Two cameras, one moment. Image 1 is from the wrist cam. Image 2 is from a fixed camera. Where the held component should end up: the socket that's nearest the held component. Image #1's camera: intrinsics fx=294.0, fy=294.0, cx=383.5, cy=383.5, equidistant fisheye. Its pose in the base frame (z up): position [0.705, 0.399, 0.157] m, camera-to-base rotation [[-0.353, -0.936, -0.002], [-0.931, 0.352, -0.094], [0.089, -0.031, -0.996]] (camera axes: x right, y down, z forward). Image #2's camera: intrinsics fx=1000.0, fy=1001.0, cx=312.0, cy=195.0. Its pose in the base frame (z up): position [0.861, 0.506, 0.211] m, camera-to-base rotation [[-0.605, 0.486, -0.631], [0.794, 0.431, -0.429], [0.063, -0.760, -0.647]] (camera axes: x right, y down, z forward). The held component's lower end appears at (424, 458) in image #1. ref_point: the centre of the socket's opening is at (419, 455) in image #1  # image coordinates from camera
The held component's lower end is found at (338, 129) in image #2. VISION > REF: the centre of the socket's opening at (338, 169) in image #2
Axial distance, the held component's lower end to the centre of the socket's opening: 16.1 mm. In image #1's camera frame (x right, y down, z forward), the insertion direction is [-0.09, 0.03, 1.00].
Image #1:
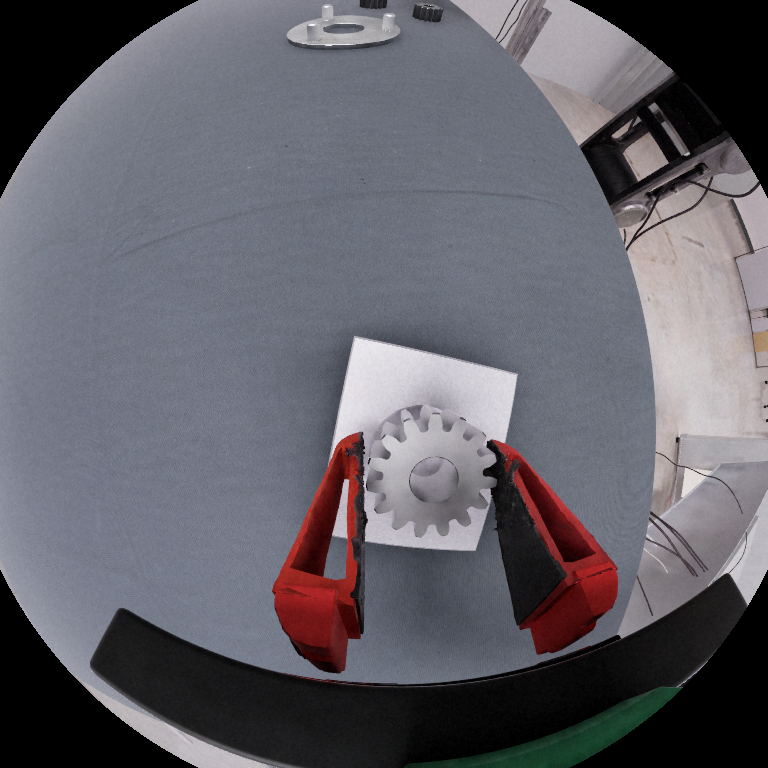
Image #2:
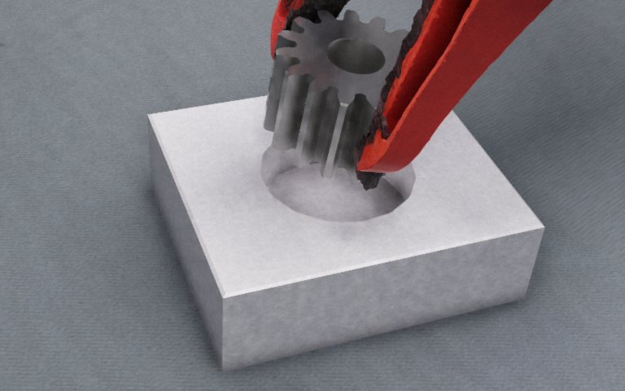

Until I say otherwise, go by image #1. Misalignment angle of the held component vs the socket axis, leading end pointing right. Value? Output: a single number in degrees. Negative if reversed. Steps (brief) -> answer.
Leading end at (424, 458)
20 mm back along its center line: (431, 474)
If it were straight, that would be at (438, 471)
The difference has a component of 6.6 px left
At about 2.94 px/mm, that's 6.6 / 2.94 = 2.2 mm
Its back end leans asin(2.2 / 20) = 6° that way, so its leading end points right
Answer: +6

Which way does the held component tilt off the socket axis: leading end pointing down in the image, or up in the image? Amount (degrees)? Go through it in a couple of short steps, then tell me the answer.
Leading end at (424, 458)
20 mm back along its center line: (431, 474)
If it were straight, that would be at (438, 471)
The difference has a component of 3.0 px down in the image
At about 2.9 px/mm, that's 3.0 / 2.9 = 1.0 mm
Its back end leans asin(1.0 / 20) = 3° that way, so its leading end points up in the image
Answer: Up, 3°

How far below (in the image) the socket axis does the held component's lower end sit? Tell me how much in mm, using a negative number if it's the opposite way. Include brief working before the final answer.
Leading end at (424, 458), socket at (419, 455)
Gap along the axis ≈ 16.1 mm
Pushed straight in, it lands at (416, 450)
Its miss has a component of 4.8 px up in the image
Scale that way ≈ 2.17 px/mm
Offset = 4.8 / 2.17 = 2.2 mm
Answer: -2.2
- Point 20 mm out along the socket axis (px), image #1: (429, 466)
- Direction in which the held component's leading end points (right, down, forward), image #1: [0.02, -0.02, 1.00]
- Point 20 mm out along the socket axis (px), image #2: (343, 114)
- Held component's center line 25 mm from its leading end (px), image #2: (355, 57)
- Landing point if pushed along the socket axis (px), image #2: (333, 174)
